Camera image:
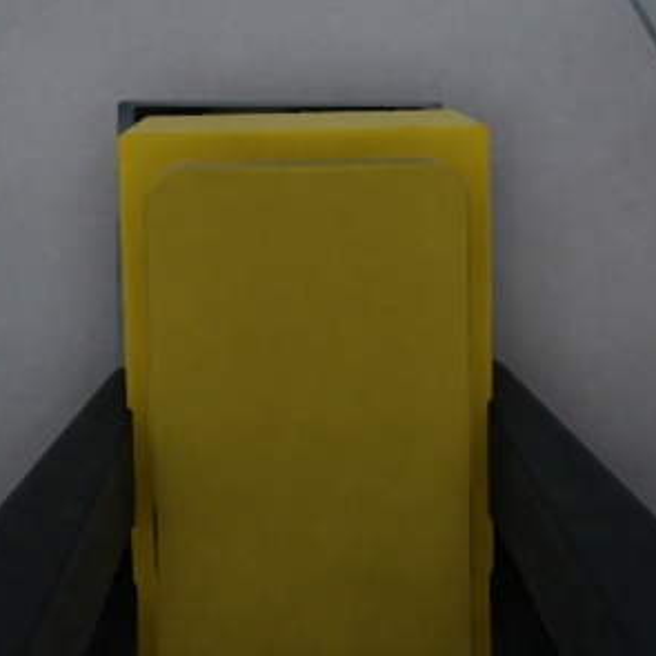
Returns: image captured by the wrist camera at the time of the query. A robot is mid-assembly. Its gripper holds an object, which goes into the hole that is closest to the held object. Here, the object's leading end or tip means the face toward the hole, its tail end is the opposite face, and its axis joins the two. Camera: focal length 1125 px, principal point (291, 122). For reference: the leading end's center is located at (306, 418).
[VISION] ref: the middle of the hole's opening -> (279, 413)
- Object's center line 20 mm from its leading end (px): (312, 498)
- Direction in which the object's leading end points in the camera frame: [-0.01, -0.09, 1.00]
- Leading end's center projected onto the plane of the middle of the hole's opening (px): (305, 408)
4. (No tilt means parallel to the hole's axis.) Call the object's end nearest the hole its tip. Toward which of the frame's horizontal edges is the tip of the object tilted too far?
Toward the top edge
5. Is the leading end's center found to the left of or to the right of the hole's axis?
Right
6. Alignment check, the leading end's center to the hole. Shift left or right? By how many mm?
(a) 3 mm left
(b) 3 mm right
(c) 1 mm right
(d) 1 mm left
a
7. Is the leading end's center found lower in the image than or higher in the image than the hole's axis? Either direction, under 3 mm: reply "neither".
neither
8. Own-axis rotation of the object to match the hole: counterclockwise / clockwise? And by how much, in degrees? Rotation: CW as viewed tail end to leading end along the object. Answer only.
Clockwise, 1 deg
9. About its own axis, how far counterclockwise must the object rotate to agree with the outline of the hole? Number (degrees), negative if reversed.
-1
